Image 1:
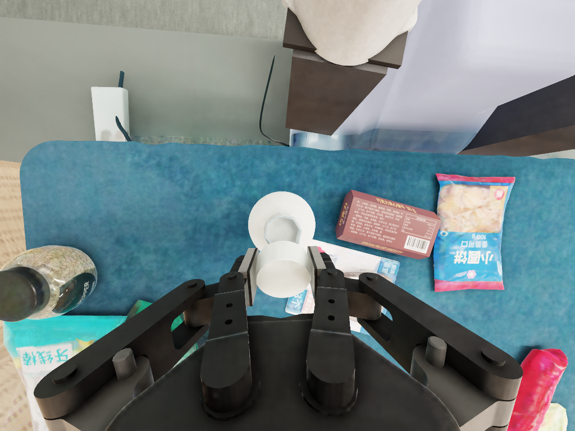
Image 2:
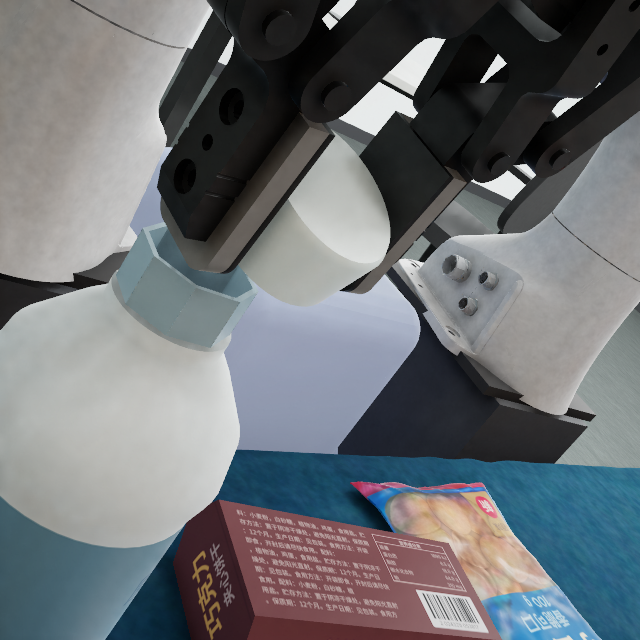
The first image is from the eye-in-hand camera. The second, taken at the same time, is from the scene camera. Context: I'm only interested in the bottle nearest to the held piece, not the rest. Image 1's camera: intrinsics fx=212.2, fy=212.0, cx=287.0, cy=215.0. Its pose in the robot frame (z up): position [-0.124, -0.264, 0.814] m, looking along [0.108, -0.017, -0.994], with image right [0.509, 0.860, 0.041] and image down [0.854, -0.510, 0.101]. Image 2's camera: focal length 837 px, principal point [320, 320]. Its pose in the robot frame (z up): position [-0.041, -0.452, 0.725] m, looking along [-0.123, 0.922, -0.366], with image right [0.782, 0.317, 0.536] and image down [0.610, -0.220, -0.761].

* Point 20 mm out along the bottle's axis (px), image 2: [244, 190]
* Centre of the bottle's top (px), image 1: [282, 234]
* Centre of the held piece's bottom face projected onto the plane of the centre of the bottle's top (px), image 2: [230, 301]
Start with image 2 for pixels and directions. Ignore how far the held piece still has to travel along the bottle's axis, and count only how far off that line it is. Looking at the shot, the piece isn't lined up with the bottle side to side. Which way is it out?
Right
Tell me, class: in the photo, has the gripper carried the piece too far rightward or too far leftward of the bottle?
It has carried it too far rightward.
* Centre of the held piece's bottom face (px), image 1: [282, 261]
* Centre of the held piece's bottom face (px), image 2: [276, 230]
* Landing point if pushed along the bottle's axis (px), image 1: [282, 253]
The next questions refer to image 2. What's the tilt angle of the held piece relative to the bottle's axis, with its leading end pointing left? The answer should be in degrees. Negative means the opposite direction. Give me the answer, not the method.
17
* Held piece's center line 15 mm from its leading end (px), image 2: [326, 195]
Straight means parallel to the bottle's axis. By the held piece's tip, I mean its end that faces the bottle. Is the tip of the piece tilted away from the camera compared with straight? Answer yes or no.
yes
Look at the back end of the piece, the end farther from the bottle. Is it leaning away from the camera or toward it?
Toward it
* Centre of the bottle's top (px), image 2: [201, 260]
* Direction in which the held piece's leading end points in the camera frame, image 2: [-0.70, 0.42, 0.57]
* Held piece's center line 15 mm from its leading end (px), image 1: [283, 277]
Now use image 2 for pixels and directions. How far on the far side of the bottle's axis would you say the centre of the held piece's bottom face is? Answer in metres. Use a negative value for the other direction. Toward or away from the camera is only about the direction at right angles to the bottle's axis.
-0.0115
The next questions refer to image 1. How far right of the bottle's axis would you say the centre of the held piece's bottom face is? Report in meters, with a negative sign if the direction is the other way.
-0.0003
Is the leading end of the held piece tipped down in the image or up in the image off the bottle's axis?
Up
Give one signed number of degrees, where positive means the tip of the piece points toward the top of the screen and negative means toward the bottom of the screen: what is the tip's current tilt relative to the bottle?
25
